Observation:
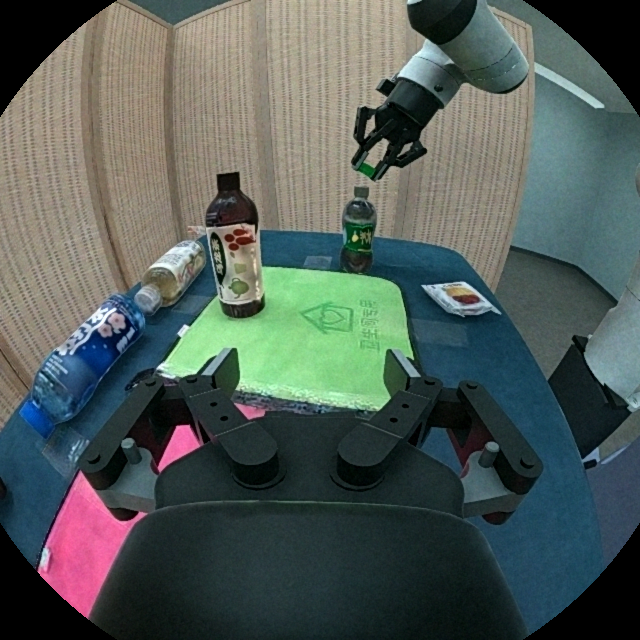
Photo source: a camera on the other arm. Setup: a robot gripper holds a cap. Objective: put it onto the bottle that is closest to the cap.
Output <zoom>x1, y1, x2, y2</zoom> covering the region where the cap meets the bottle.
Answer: <zoom>310, 140, 410, 240</zoom>
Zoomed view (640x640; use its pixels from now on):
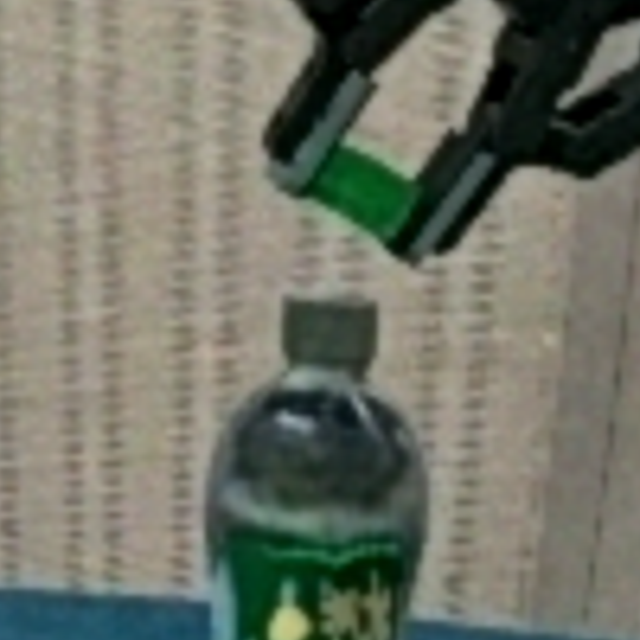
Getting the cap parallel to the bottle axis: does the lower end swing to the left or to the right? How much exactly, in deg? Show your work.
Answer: Lower end at (338, 214)
10 mm back along its center line: (357, 183)
If it were straight, that would be at (341, 178)
The difference has a component of 17.0 px to the right
At about 3.86 px/mm, that's 17.0 / 3.86 = 4.4 mm
Its top leans asin(4.4 / 10) = 26° that way, so its lower end points to the left
Final answer: 26° right
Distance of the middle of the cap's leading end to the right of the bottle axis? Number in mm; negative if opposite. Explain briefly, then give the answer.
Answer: Lower end at (338, 214), bottle at (331, 298)
Gap along the axis ≈ 23.0 mm
Pushed straight on, it lands at (333, 298)
Its miss has a component of 1.6 px to the right
Scale that way ≈ 3.79 px/mm
Offset = 1.6 / 3.79 = 0.4 mm
Final answer: 0.4
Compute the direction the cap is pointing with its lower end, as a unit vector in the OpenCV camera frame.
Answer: [-0.46, 0.71, 0.53]
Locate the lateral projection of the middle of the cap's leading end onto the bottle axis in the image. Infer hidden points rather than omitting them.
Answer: (337, 214)
